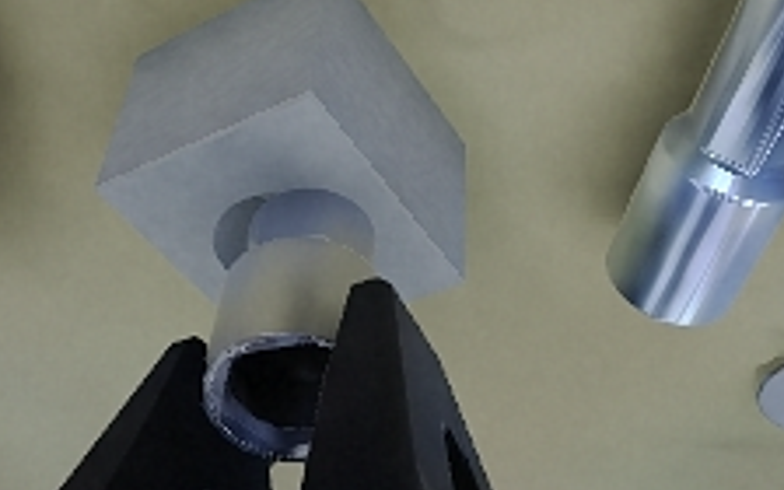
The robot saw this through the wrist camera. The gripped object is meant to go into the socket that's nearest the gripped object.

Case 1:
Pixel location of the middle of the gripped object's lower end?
(312, 238)
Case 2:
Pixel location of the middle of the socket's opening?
(291, 248)
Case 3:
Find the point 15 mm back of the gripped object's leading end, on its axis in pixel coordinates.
(301, 330)
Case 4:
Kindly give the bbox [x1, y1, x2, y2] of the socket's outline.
[212, 192, 370, 299]
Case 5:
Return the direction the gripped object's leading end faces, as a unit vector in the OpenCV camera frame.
[0.08, -0.59, 0.80]
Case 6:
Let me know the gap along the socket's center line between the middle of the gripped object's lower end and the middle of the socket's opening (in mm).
1.4
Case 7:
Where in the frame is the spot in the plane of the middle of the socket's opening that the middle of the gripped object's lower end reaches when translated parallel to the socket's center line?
(313, 229)
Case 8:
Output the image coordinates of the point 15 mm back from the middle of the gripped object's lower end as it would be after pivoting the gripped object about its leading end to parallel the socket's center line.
(298, 346)
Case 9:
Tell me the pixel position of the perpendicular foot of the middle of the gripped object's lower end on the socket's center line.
(289, 257)
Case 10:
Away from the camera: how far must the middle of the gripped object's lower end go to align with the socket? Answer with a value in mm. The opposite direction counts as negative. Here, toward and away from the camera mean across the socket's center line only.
3.6
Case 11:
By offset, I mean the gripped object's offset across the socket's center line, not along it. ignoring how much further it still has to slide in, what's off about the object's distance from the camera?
it's too close
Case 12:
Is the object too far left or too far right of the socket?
right
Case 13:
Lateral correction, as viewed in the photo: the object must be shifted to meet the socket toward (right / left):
Left
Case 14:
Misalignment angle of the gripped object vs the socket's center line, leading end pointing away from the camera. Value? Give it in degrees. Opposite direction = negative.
9
